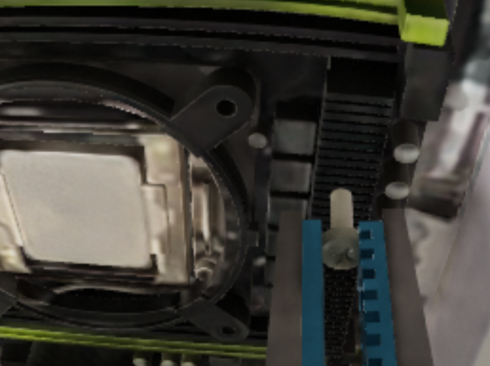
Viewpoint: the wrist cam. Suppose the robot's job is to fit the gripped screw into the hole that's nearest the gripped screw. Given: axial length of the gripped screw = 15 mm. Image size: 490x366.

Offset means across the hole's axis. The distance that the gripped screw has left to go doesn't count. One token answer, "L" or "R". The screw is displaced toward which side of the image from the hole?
R
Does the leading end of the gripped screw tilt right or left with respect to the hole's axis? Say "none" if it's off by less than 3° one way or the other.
none
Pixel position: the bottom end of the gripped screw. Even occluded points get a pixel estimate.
(341, 195)
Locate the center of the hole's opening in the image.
(226, 108)
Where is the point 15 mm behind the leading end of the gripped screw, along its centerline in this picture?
(342, 255)
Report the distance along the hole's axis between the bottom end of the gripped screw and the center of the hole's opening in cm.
2.43 cm
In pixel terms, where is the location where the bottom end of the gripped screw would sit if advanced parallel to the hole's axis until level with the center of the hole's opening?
(339, 116)
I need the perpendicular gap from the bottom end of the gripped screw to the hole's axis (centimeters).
2.38 cm
